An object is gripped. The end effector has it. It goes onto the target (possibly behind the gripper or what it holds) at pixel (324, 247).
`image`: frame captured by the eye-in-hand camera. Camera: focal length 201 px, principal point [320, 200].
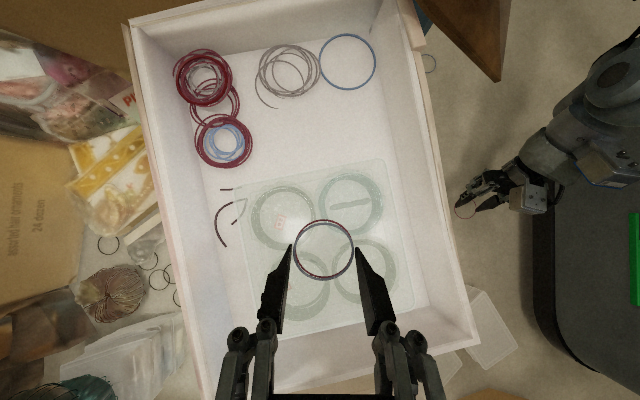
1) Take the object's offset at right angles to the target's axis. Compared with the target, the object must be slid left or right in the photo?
Right
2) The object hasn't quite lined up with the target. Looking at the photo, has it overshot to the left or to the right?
It has overshot to the left.
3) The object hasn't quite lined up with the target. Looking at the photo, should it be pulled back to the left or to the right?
It should be pulled back to the right.
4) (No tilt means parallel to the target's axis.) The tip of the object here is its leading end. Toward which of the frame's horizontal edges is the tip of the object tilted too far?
Toward the top edge
